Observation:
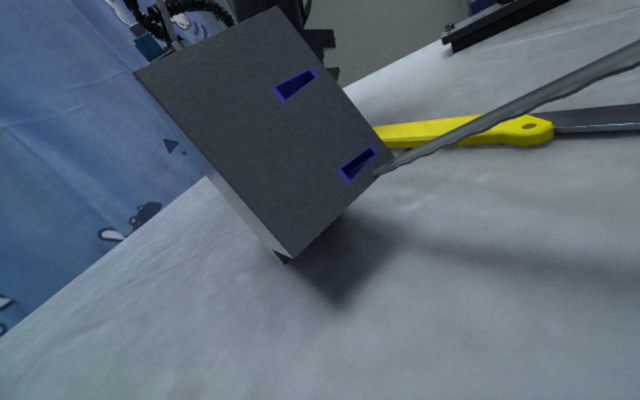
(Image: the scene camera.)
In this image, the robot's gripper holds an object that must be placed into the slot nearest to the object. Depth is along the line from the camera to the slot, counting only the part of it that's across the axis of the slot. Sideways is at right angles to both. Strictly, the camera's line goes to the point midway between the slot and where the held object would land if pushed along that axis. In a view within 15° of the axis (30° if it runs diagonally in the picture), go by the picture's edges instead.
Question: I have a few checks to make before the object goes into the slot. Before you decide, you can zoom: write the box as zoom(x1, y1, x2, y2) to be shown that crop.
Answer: zoom(300, 70, 470, 240)
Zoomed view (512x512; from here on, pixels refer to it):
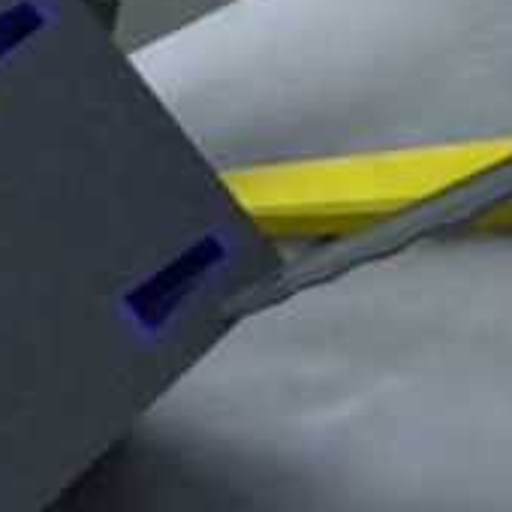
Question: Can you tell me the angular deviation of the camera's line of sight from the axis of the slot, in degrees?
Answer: 33°
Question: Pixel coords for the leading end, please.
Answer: (226, 306)
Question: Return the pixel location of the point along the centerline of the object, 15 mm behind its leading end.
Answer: (330, 259)
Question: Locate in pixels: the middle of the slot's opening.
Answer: (181, 281)
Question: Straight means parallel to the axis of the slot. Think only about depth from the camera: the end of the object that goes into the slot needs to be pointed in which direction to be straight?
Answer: Away from the camera
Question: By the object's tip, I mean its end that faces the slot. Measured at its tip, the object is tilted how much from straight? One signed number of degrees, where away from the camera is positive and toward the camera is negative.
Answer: -12°
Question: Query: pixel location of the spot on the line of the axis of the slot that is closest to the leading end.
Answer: (184, 279)
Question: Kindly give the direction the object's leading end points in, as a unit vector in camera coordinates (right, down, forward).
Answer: [-0.48, 0.21, 0.85]
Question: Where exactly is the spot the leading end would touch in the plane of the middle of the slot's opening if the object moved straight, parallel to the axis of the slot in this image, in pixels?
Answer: (223, 308)
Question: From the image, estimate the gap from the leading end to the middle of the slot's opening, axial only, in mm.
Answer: 0.6 mm
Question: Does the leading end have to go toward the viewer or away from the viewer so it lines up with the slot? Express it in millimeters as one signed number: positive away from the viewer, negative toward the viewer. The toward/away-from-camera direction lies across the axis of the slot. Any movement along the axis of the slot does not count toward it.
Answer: -3.3
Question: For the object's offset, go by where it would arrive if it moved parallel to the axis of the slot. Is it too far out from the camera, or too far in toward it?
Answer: Too far out from the camera, 3.3 mm.
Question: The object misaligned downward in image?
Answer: Yes
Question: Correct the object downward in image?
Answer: No
